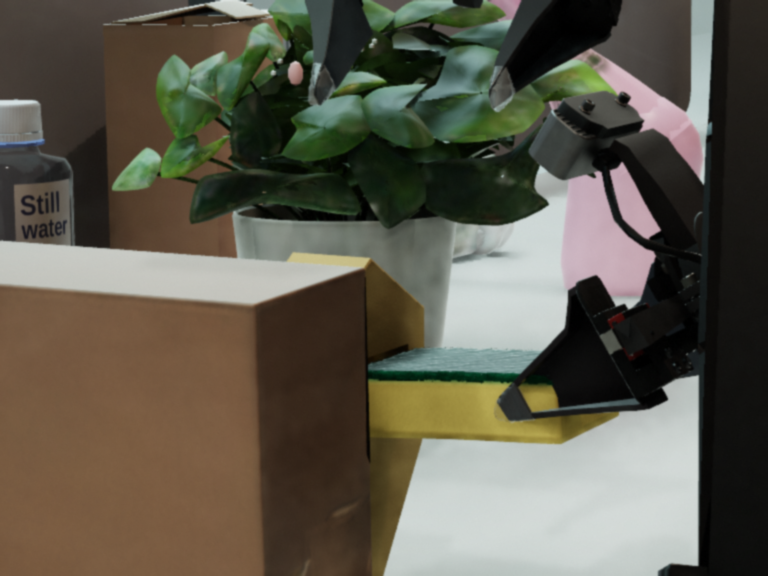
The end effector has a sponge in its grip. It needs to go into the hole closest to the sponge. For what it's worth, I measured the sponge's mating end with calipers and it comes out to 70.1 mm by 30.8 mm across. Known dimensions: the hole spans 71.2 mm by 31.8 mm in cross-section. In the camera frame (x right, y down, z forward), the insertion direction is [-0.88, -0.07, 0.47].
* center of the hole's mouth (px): x=372, y=390
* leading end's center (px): x=383, y=389
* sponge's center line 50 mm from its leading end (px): x=482, y=392
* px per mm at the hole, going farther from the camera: 1.0
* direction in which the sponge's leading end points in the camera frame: [-0.89, 0.00, 0.46]
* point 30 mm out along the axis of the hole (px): x=431, y=396
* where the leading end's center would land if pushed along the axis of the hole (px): x=376, y=388
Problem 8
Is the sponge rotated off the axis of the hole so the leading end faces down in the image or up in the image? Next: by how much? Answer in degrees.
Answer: down, 4°
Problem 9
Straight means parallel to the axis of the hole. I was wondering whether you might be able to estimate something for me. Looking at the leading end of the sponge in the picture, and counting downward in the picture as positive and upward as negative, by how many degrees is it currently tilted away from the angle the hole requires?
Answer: +4°
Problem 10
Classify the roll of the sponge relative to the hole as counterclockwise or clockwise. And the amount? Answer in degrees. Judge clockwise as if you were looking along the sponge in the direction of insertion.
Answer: clockwise, 1°
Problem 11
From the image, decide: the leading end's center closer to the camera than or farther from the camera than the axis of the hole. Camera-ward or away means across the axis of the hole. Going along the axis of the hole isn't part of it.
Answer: farther
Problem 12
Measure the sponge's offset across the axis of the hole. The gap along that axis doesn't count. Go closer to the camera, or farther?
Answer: Closer.
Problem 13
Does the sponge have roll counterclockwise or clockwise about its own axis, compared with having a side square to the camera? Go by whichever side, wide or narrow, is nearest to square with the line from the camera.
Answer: counterclockwise
